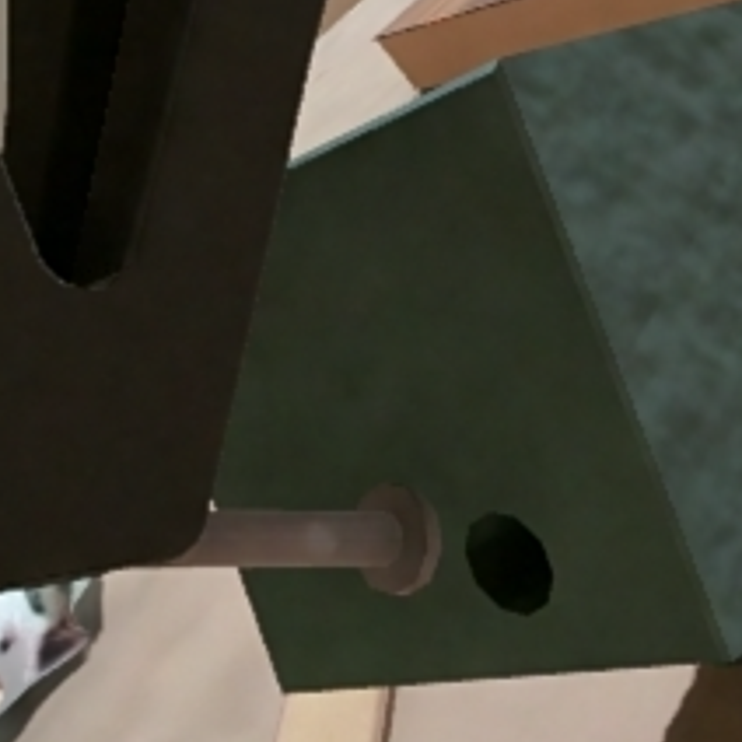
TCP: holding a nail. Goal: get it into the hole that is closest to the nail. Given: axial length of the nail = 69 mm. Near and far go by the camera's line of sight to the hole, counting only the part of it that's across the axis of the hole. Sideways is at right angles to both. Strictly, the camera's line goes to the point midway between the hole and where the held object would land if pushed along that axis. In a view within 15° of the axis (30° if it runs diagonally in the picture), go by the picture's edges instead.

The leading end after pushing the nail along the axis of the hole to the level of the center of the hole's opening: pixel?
(511, 482)

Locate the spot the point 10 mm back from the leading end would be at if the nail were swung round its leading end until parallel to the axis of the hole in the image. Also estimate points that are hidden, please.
(293, 594)

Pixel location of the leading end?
(401, 538)

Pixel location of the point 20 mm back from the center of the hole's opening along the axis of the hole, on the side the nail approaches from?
(310, 674)

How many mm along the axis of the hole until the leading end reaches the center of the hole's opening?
11.5 mm

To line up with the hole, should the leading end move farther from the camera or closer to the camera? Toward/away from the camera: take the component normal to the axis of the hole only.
farther

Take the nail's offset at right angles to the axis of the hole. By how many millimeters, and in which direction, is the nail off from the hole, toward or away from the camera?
4.2 mm toward the camera

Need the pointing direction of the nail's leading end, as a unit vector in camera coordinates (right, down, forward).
[0.81, 0.11, 0.58]

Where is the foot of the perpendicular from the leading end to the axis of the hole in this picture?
(400, 624)

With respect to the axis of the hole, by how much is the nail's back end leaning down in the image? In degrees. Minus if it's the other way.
-18

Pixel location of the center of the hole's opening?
(508, 563)
